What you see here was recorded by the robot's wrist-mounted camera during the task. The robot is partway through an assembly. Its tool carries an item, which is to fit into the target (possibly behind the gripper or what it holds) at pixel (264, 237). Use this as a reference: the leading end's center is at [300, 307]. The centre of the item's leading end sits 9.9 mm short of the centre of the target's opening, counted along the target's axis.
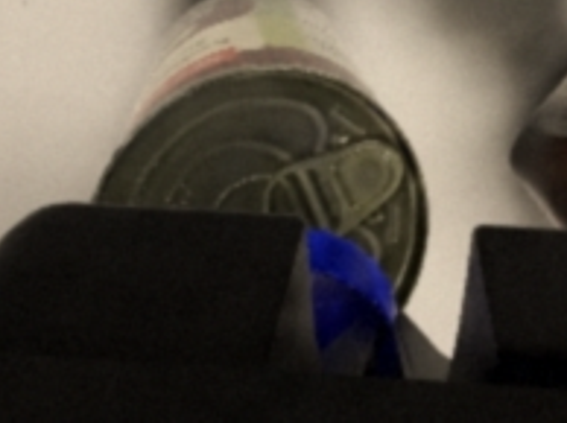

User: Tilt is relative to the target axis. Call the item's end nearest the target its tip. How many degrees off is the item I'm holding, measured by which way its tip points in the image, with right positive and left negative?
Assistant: 14°
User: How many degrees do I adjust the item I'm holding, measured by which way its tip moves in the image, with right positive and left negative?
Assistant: -14°
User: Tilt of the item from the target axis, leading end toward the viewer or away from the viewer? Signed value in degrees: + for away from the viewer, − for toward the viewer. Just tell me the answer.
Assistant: -10
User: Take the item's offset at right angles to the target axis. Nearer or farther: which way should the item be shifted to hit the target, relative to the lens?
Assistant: Nearer
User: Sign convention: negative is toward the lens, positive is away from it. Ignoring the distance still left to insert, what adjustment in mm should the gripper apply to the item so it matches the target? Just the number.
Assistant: -10.5
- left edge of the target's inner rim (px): [87, 277]
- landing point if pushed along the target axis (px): [296, 279]
